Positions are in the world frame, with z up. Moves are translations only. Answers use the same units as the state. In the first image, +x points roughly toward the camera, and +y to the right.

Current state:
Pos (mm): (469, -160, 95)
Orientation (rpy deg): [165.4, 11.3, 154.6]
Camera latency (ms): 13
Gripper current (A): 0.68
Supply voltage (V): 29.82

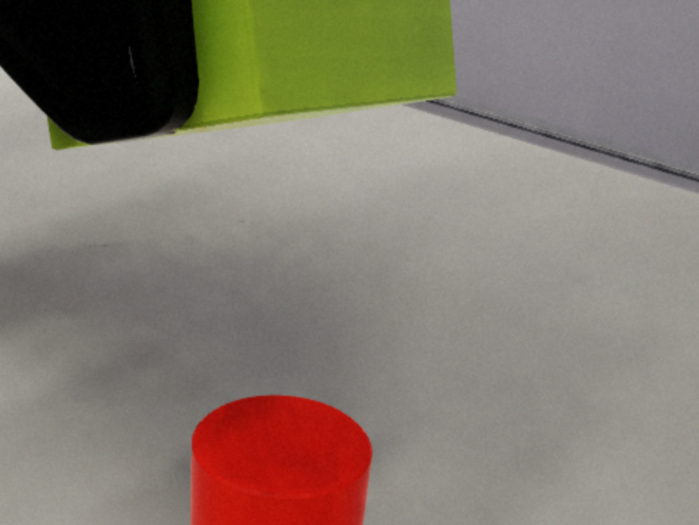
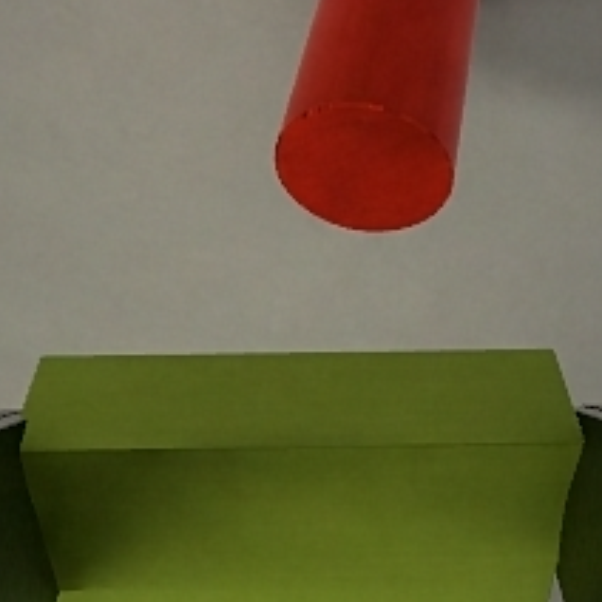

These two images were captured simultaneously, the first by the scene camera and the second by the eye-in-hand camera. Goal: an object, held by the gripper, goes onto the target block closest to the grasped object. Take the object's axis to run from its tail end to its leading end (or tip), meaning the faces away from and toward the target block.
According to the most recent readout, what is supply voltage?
29.82 V
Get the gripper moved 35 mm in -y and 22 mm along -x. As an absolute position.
(447, -195, 95)
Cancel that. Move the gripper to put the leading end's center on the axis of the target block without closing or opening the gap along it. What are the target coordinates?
(471, -157, 95)
